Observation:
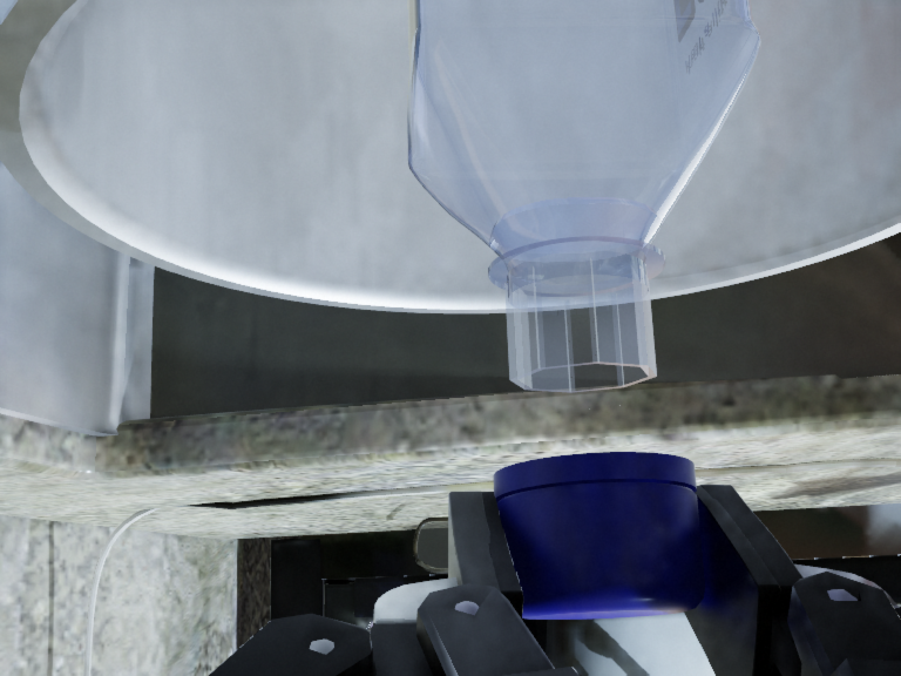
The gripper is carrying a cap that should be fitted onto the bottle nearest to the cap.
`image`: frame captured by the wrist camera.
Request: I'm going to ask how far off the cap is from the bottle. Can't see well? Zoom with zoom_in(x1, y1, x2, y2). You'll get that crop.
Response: zoom_in(360, 216, 820, 676)
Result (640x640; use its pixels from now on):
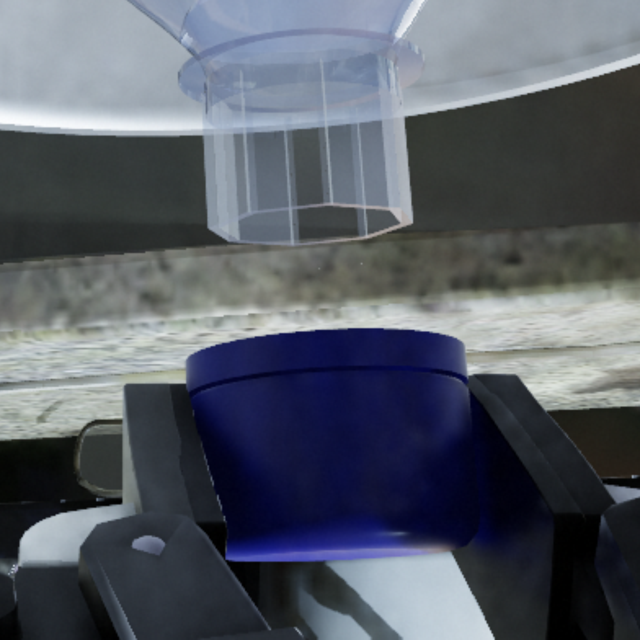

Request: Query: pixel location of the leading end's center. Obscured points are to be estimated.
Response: (323,356)

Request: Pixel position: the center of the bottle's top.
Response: (311,226)

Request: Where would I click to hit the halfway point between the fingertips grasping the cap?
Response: (316,448)

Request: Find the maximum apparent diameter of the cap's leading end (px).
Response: 279 px

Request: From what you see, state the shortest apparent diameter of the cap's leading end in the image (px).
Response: 49 px

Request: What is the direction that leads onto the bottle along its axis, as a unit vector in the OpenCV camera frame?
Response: [-0.03, -0.97, 0.25]

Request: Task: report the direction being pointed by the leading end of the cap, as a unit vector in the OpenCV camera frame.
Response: [-0.03, -0.95, 0.31]

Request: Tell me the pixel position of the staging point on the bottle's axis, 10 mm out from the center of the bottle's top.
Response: (316,304)

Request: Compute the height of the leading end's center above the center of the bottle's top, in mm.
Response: 18.4 mm

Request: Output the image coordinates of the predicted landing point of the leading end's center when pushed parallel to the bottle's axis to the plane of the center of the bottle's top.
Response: (312,199)

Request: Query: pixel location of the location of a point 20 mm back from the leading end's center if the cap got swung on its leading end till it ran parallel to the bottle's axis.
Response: (335,537)

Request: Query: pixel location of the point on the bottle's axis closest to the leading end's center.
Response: (320,371)

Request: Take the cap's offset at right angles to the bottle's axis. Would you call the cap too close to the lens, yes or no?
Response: Yes

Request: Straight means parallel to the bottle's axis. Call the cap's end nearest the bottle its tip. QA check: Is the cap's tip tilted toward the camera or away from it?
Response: The tip is tilted 3° away from the camera.

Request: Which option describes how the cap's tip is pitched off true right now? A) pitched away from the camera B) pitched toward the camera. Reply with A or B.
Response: A

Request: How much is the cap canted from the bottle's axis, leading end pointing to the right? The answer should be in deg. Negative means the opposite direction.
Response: 0
